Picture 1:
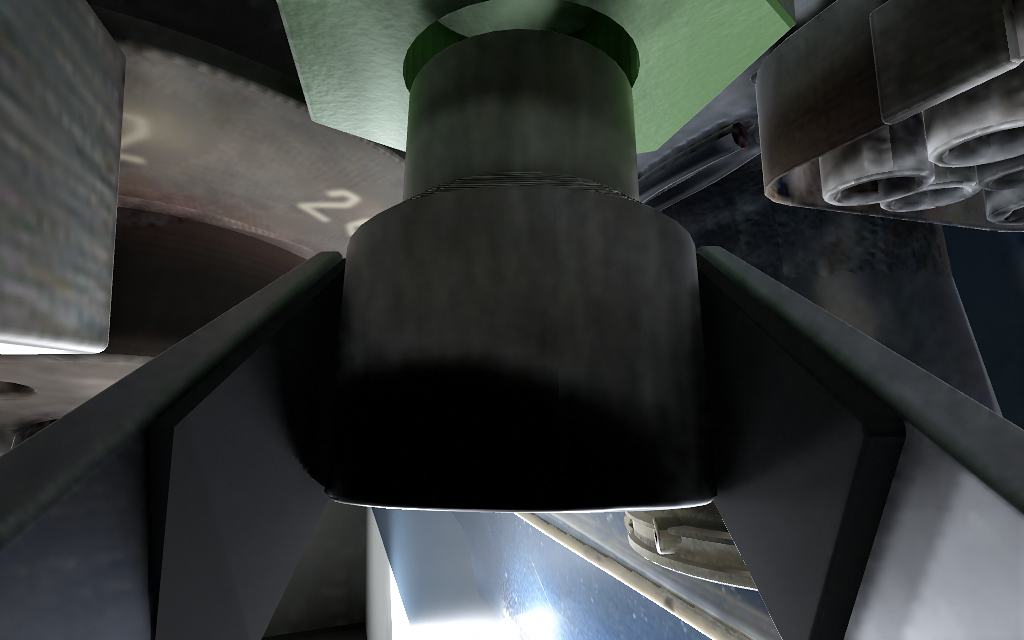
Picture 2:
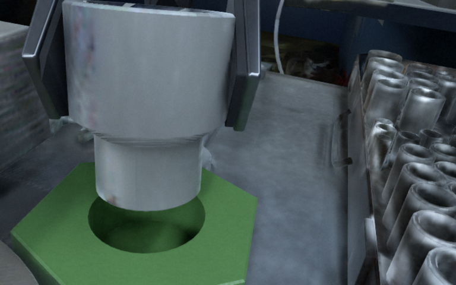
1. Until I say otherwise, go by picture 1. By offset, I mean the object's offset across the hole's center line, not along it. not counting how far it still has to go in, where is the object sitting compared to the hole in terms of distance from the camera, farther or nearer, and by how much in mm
nearer, 4.6 mm
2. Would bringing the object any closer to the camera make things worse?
Yes
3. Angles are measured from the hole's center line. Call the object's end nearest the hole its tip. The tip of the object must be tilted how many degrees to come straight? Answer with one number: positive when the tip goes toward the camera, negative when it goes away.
+8°
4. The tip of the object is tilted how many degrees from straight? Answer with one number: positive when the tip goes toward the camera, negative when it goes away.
-8°
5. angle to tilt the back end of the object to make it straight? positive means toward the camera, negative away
-8°
